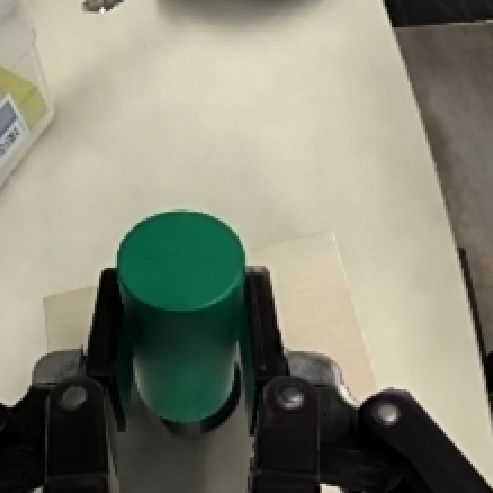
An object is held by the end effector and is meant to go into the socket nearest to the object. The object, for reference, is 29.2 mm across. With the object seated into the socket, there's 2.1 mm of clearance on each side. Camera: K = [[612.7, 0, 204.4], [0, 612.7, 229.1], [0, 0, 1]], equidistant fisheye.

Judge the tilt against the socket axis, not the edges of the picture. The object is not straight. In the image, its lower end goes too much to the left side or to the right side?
left
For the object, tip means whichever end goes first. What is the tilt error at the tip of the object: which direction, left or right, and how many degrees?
Left, 9°
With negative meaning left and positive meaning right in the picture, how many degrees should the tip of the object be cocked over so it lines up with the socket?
9°
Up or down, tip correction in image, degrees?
Up 14°
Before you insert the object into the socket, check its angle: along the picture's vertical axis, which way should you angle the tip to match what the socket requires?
Up
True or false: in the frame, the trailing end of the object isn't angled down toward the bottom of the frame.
True
